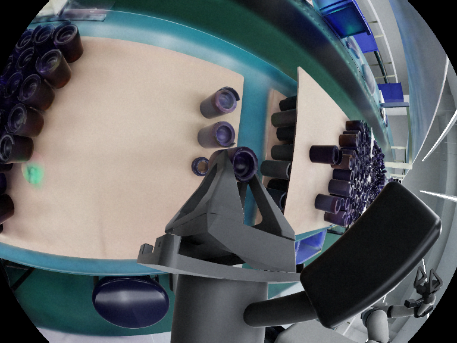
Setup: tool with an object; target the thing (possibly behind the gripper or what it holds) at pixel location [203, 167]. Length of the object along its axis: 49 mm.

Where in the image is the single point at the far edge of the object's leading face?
(234, 166)
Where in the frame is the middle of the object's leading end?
(221, 164)
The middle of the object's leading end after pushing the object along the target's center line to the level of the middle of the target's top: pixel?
(205, 162)
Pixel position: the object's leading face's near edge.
(207, 162)
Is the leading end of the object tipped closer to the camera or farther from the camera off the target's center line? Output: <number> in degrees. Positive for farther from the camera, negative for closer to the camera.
5
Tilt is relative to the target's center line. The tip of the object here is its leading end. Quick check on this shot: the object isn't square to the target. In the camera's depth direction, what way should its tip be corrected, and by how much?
Toward the camera, 5°
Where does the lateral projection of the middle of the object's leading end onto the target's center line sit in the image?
(219, 169)
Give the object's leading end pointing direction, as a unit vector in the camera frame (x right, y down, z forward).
[-0.47, -0.04, 0.88]
